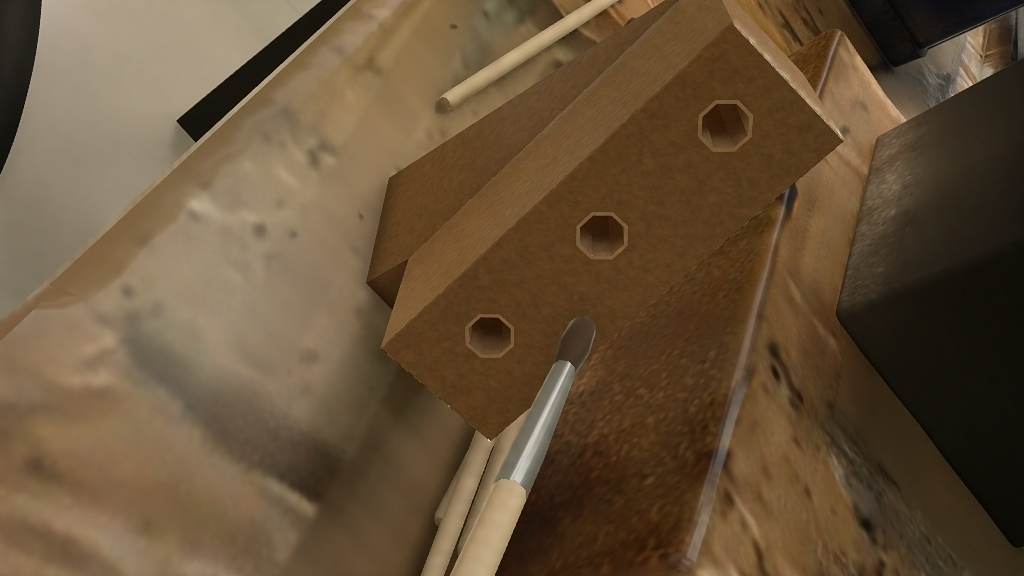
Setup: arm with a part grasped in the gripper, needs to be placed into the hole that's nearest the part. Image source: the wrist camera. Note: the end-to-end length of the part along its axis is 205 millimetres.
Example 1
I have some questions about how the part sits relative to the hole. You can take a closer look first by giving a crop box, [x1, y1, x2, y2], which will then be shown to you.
[500, 190, 710, 400]
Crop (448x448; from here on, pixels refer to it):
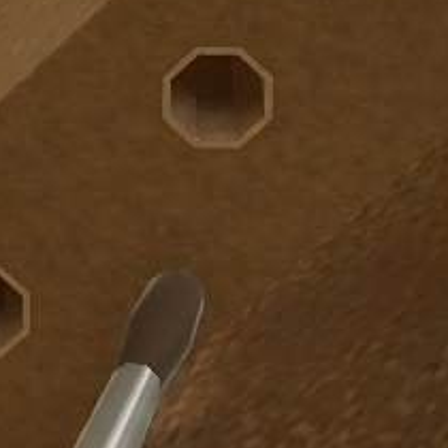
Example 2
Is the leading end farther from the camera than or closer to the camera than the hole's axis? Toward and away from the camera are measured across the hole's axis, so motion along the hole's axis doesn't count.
Farther
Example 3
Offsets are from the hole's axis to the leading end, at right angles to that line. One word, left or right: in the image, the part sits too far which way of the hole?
left
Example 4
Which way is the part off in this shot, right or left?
It's off to the left.
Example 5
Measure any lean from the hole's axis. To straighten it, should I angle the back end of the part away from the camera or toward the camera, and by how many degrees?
Toward the camera, 7 degrees
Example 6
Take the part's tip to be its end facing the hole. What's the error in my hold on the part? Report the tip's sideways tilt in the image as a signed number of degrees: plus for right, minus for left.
15°
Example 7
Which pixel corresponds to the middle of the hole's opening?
[217, 98]
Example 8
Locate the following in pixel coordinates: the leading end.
[187, 270]
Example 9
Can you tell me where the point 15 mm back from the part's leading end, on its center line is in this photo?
[146, 362]
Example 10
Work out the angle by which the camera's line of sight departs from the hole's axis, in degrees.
23
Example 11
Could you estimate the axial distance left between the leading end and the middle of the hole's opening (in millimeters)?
36.4
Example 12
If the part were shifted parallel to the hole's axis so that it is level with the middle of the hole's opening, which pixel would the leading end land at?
[185, 117]
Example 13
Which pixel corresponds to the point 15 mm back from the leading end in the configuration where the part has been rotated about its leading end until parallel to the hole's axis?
[188, 346]
